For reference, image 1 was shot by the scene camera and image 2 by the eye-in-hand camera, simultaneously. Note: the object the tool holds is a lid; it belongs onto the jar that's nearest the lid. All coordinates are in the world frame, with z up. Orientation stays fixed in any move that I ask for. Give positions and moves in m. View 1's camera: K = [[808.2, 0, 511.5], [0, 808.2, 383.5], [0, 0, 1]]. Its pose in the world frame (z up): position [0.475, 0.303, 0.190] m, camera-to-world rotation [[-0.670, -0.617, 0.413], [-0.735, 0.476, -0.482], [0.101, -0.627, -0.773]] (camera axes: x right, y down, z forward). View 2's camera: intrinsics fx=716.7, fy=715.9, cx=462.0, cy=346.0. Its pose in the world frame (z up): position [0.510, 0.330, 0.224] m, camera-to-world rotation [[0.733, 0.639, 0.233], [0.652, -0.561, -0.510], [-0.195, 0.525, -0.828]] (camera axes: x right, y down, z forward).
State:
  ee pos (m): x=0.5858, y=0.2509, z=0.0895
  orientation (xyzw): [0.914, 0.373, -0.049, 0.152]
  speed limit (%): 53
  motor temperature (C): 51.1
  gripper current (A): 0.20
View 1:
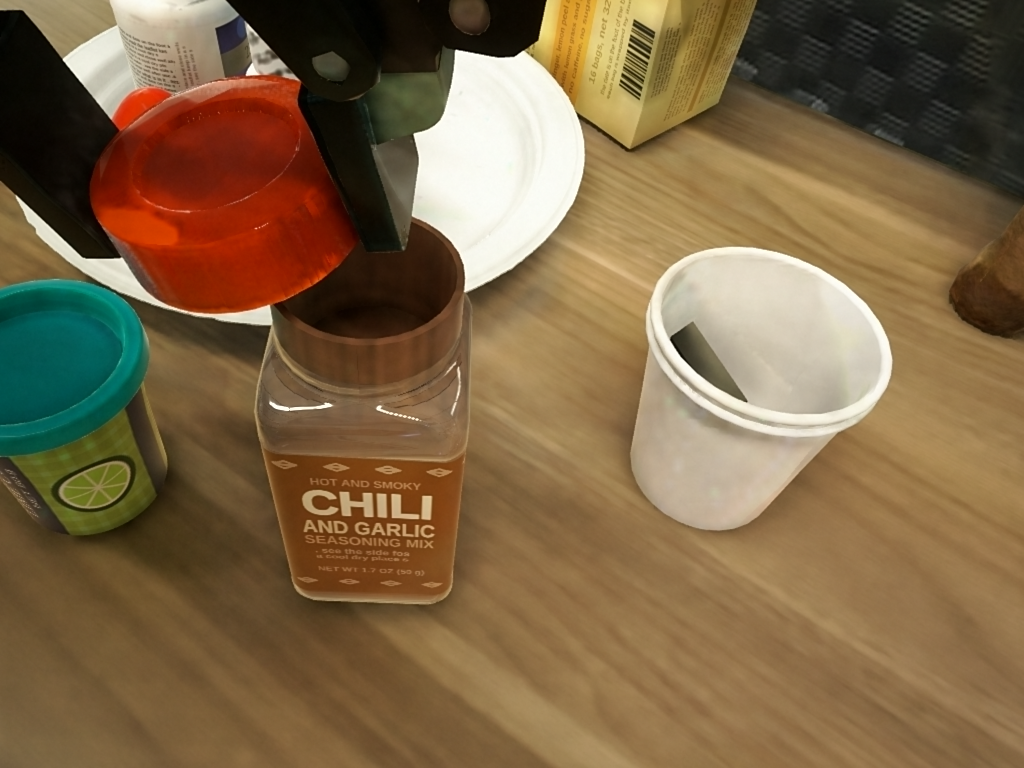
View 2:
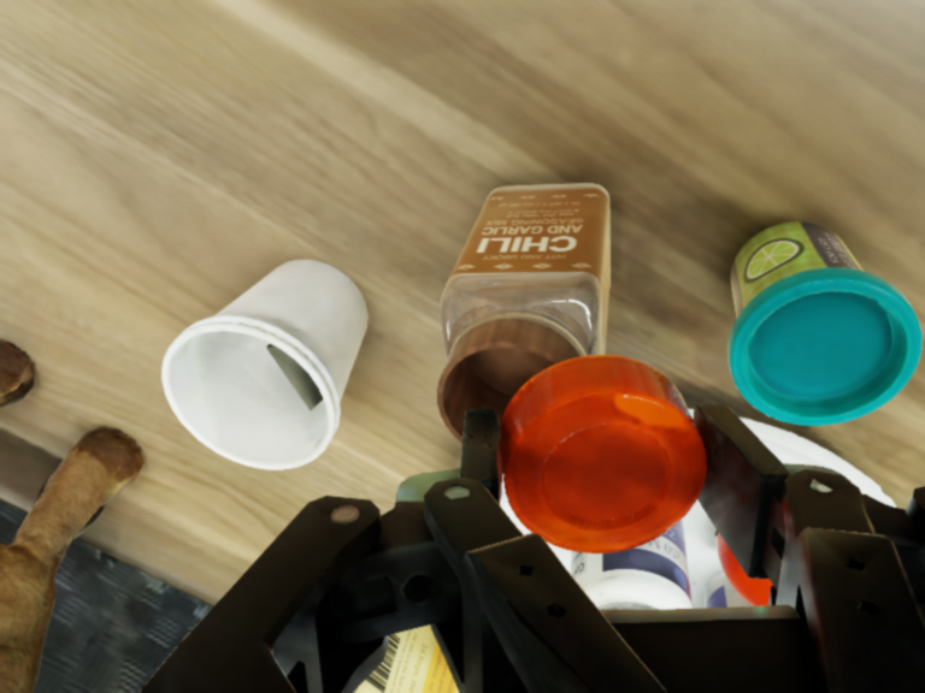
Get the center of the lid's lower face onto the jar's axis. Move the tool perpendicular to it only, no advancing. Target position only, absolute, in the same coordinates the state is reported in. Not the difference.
x=0.5704, y=0.2372, z=0.0895
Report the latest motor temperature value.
51.1 C
